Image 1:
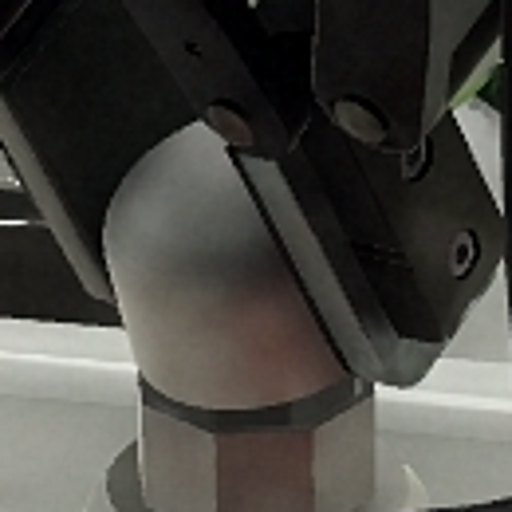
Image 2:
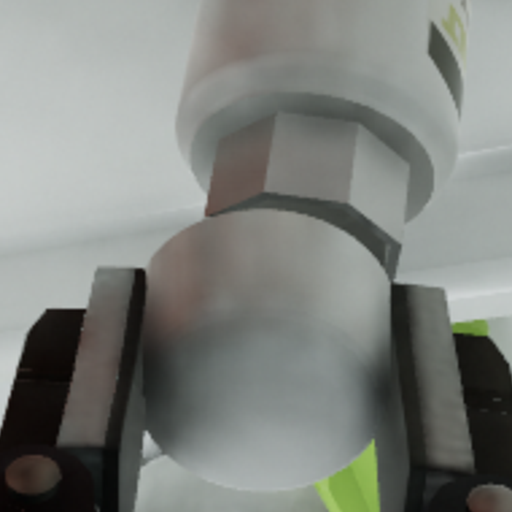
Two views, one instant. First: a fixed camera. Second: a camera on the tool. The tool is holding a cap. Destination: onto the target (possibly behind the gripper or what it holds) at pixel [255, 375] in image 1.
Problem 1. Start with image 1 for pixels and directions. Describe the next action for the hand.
Swing the cap's rear end 16° right and 12° away from the camera, pivoting on its leading end. Move the cap 2.4 mm left and 2.0 mm away from the camera. Then push it straight on.

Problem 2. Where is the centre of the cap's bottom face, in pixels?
(277, 303)

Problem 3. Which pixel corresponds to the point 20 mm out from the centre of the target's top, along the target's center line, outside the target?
(252, 206)

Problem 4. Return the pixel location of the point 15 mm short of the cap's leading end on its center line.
(235, 196)

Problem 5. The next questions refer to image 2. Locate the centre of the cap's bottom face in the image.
(264, 316)

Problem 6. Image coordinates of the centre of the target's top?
(299, 253)

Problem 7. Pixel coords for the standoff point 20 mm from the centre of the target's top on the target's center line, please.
(279, 395)

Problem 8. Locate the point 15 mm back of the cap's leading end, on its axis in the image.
(260, 401)

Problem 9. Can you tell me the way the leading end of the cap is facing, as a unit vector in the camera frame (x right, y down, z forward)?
[0.04, -0.56, 0.83]

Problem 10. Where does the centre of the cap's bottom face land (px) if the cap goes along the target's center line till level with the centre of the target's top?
(274, 250)

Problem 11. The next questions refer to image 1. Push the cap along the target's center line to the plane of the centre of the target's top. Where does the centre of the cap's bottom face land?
(278, 384)
